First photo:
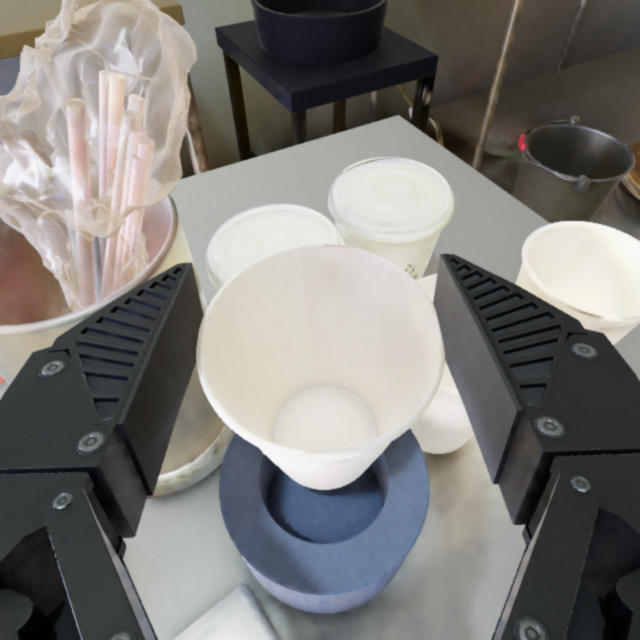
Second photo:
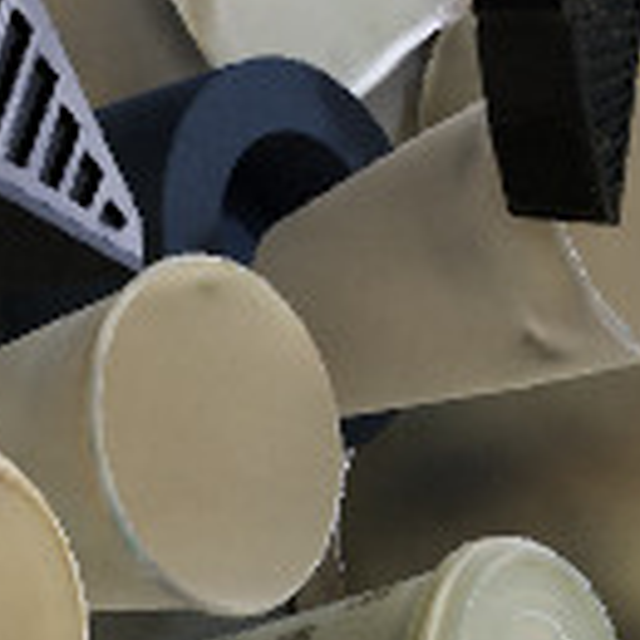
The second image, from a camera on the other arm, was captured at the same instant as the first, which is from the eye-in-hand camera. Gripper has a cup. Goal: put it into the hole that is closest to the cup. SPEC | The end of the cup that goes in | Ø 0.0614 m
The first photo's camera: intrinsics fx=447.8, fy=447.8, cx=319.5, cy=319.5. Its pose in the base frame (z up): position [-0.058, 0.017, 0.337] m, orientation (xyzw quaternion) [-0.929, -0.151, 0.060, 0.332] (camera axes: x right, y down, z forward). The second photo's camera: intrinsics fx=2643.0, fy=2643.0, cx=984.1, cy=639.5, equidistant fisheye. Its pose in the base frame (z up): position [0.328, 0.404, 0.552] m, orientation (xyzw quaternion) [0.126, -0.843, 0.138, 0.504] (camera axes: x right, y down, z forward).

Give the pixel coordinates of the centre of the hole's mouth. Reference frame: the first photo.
[324, 473]
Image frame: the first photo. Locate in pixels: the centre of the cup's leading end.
[324, 436]
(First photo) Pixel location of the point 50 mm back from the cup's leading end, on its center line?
[322, 396]
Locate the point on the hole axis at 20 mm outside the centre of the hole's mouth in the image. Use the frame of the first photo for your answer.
[323, 457]
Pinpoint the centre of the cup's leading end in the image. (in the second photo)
[320, 316]
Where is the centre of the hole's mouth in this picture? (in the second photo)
[305, 252]
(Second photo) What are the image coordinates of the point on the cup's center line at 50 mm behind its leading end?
[475, 258]
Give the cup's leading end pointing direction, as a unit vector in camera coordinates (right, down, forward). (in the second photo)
[-0.88, 0.21, 0.43]
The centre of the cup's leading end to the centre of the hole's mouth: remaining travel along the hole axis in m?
0.0044 m
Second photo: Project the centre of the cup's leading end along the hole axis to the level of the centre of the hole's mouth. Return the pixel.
[307, 319]
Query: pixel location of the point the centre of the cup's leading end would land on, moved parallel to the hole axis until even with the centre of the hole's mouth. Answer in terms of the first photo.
[324, 440]
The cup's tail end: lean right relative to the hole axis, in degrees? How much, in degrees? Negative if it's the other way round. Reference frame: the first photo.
-0.6
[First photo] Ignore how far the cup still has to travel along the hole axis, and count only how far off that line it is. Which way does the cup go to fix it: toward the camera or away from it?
Toward the camera, 17.3 mm.
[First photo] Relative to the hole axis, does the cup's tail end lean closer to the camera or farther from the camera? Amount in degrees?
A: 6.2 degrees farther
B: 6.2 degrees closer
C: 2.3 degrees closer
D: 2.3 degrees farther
B
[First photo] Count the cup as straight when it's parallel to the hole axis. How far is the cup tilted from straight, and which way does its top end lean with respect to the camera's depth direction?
6.2 degrees, top end toward the camera
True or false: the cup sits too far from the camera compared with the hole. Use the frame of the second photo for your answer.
False
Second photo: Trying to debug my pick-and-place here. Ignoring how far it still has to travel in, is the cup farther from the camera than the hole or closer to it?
Closer
